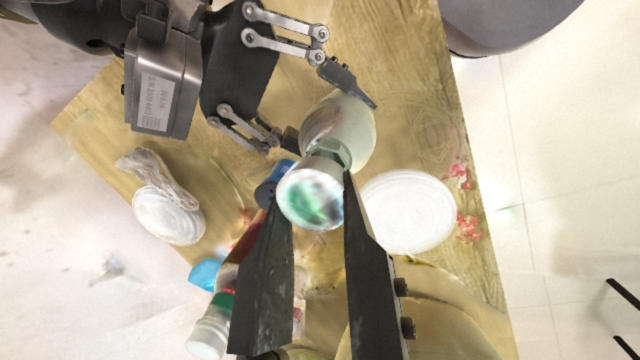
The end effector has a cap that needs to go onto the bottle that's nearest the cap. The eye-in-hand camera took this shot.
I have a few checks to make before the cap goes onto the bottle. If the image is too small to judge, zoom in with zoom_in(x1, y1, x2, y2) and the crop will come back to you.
zoom_in(280, 130, 380, 230)
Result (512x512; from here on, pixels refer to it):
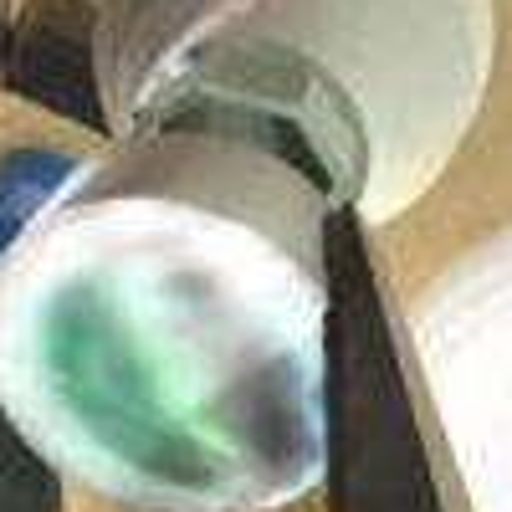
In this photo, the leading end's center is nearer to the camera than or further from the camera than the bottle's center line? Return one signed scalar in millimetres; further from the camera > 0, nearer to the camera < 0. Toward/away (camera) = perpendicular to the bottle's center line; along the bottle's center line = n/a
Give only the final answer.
-0.4
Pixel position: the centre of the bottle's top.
x=230, y=197
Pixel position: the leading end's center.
x=199, y=287
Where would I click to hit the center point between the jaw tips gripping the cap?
x=176, y=254
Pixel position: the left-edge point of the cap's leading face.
x=39, y=228
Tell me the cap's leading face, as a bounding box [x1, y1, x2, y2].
[38, 129, 371, 424]
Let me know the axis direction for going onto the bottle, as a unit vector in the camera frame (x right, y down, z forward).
[0.17, -0.47, 0.86]
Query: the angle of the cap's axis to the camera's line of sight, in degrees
33
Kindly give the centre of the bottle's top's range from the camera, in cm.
11.3 cm
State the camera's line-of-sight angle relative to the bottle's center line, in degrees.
27
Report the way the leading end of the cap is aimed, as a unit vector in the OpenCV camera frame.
[0.21, -0.48, 0.85]
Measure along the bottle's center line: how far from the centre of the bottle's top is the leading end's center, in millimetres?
19.4 mm
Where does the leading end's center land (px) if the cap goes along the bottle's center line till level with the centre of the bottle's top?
x=231, y=195
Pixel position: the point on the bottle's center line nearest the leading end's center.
x=197, y=290
